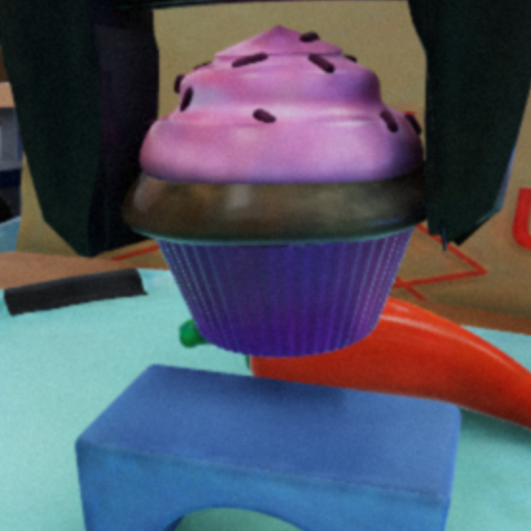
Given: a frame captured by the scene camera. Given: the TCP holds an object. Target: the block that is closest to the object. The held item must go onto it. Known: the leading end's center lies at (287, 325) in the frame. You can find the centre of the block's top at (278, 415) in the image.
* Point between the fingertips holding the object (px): (278, 238)
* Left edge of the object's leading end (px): (198, 329)
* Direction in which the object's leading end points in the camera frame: [0.00, 0.86, 0.51]
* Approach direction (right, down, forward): [-0.07, 0.86, 0.51]
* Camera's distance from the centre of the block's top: 12.2 cm
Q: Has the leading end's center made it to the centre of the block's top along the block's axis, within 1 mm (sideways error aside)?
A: No
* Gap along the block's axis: 9.7 mm
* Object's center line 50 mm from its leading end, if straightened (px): (303, 29)
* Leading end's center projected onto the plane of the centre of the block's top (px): (285, 376)
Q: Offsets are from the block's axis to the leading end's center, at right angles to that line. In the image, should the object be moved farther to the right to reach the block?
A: No
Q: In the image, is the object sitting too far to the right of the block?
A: Yes
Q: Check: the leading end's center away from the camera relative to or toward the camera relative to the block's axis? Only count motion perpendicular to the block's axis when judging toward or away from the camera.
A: Away
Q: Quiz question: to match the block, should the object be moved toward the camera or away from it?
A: Toward it
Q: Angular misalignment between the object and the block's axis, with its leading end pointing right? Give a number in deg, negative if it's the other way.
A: 4.3
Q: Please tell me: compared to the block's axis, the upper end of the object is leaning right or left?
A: Left
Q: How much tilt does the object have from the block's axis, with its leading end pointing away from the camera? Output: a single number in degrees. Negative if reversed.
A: -0.3
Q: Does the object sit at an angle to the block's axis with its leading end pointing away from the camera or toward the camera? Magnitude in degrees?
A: Toward, 0.3°
